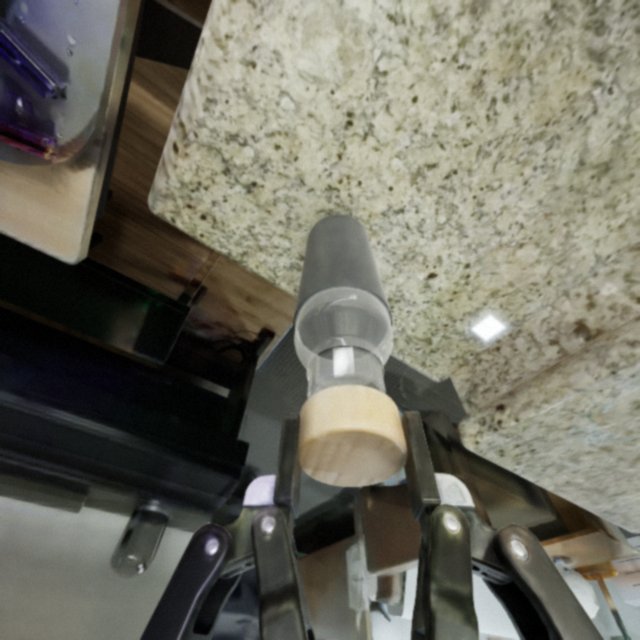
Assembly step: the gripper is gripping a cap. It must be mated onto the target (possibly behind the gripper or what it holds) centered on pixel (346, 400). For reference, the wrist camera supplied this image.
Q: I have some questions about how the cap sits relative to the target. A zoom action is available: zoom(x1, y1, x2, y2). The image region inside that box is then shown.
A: zoom(290, 340, 430, 480)
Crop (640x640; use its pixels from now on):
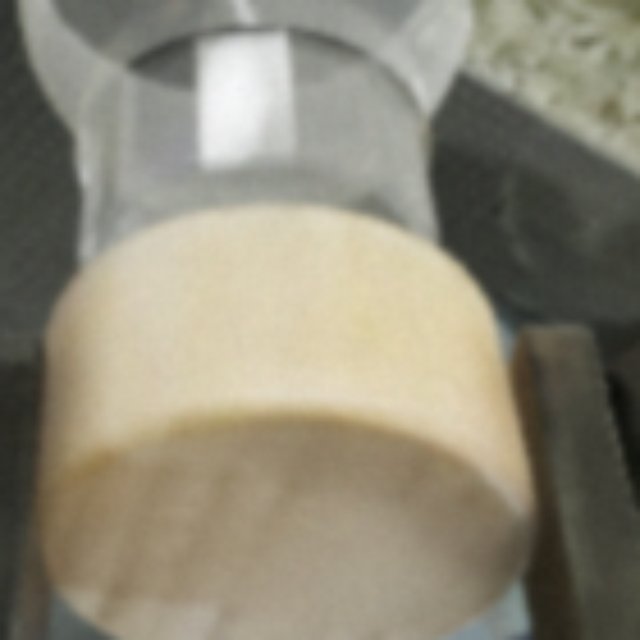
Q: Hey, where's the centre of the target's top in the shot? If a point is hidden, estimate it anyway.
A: x=259, y=278
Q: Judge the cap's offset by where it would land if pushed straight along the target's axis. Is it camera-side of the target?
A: Yes.
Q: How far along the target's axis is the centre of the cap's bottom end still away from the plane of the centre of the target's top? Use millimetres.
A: 12.1 mm
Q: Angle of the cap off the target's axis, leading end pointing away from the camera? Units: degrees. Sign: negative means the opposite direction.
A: 1
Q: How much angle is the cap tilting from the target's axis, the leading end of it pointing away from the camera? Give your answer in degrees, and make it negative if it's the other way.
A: 1
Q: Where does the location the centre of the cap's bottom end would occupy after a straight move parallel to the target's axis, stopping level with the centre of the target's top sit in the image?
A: x=262, y=263
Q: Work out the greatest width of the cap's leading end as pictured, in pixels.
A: 449 px
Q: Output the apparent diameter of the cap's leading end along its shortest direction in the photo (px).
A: 278 px
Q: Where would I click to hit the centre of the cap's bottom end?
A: x=268, y=352
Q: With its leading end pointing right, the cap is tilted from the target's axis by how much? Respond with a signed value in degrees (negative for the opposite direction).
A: 0
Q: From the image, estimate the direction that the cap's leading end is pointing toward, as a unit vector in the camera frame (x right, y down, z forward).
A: [0.02, -0.58, 0.81]
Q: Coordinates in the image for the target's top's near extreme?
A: x=251, y=151
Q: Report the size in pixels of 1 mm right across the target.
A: 8.4
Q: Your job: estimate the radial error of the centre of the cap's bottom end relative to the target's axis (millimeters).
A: 2.6 mm
